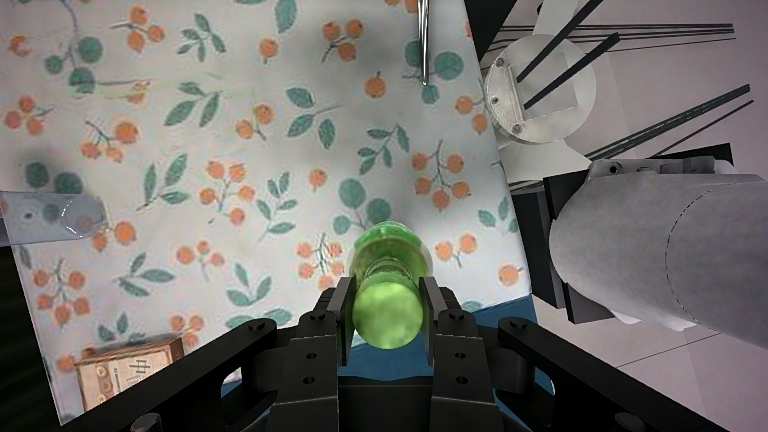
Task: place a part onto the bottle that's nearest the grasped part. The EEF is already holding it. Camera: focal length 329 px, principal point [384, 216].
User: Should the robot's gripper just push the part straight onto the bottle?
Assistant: No. Tilt the part's tail end 7 degrees toward the top of the picture, pivoting on its leading end. Then push it straight on.
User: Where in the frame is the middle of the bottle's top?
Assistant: [388, 288]
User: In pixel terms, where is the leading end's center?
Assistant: [387, 300]
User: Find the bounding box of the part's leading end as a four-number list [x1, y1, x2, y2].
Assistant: [355, 269, 420, 331]
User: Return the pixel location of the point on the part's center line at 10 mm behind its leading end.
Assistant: [387, 309]
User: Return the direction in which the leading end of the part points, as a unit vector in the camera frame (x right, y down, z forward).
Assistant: [0.02, -0.13, 0.99]
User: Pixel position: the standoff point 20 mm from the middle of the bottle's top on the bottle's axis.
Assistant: [387, 298]
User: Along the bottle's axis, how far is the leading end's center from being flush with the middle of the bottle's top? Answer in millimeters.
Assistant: Hard to tell when looking along the axis: roughly 21 to 40 mm. A side view would settle it.
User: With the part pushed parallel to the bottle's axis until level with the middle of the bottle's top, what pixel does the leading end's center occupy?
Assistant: [388, 288]
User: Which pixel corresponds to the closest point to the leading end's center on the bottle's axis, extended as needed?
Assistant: [387, 300]
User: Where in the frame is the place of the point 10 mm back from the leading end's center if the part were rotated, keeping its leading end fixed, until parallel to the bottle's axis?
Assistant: [387, 307]
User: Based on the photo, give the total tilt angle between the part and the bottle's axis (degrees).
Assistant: 7
